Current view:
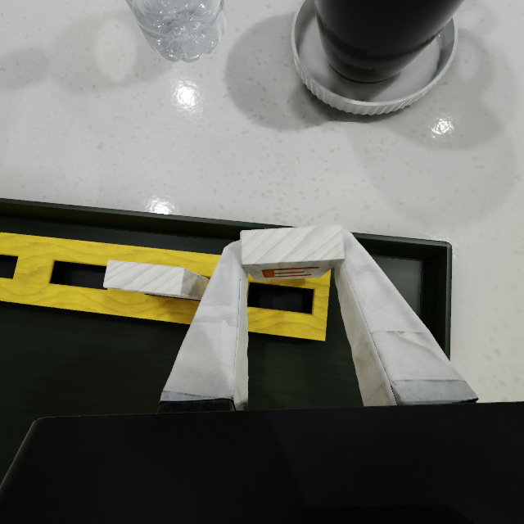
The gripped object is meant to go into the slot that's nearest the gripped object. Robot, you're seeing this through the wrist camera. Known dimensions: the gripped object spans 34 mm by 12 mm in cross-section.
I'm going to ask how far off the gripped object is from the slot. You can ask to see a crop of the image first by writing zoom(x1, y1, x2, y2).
zoom(190, 160, 350, 320)
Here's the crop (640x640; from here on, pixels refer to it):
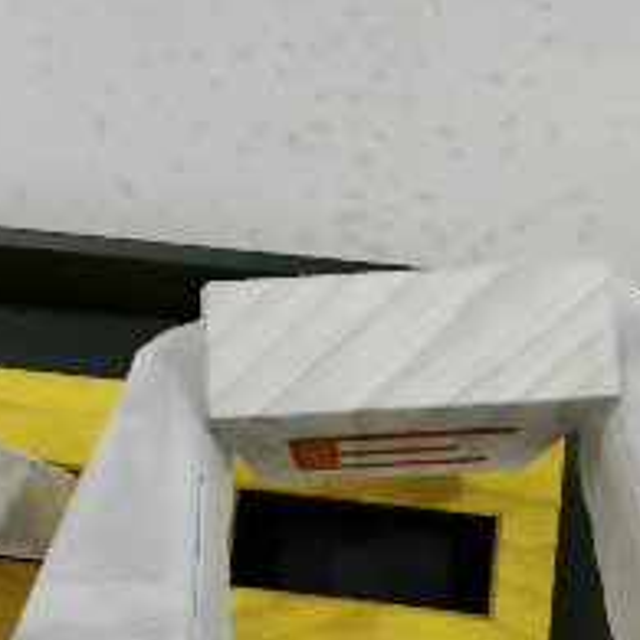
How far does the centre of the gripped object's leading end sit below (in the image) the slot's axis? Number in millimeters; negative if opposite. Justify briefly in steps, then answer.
Lower end at (388, 430), slot at (361, 550)
Gap along the axis ≈ 13.0 mm
Pushed straight in, it lands at (386, 444)
Its miss has a component of 106.2 px up in the image
Scale that way ≈ 7.26 px/mm
Offset = 106.2 / 7.26 = 14.6 mm
Answer: -14.6
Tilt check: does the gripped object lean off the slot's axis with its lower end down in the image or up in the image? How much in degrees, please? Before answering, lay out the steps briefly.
Lower end at (388, 430)
50 mm back along its center line: (405, 353)
If it were straight, that would be at (399, 347)
The difference has a component of 6.3 px down in the image
At about 11.21 px/mm, that's 6.3 / 11.21 = 0.6 mm
Its back end leans asin(0.6 / 50) = 1° that way, so its lower end points up in the image
Answer: 1° up
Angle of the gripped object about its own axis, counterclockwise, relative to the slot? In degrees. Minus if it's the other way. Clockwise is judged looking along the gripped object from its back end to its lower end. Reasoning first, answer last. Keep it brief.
Across its lower end, its midline runs from (255, 437) to (523, 423)
Matched to the slot, that would run from (256, 416) to (522, 444)
So it's rolled about 9° counterclockwise
Answer: 9
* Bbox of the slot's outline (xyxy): [223, 483, 500, 619]
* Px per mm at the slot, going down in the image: 7.4
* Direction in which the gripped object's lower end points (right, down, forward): [0.05, 0.15, 0.99]
